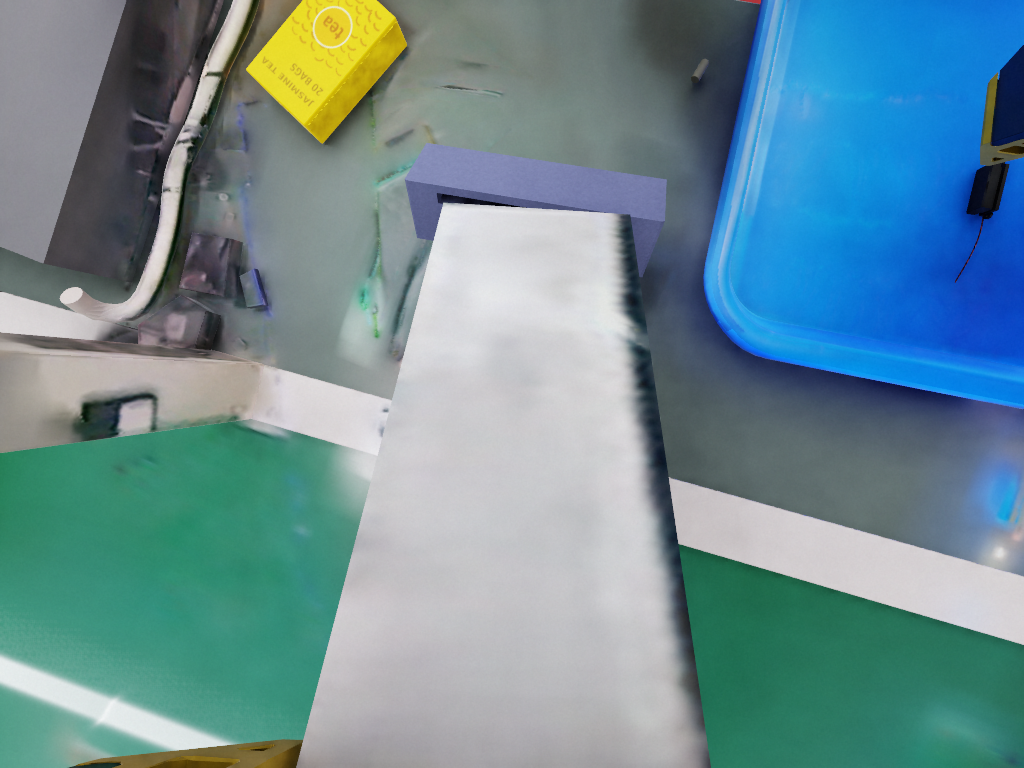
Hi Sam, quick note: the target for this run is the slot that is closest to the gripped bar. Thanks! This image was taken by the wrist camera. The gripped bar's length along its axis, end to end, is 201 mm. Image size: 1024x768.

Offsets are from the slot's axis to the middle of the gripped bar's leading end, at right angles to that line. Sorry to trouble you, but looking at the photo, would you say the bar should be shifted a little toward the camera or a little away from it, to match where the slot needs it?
away
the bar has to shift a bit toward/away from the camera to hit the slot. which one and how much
away, 23 mm
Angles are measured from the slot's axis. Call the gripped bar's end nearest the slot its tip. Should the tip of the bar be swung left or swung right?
It should be swung right.
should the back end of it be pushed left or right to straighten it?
left
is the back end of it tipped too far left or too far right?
right
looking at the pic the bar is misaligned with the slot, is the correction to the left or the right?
to the left
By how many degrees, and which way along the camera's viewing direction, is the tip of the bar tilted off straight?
3° away from the camera
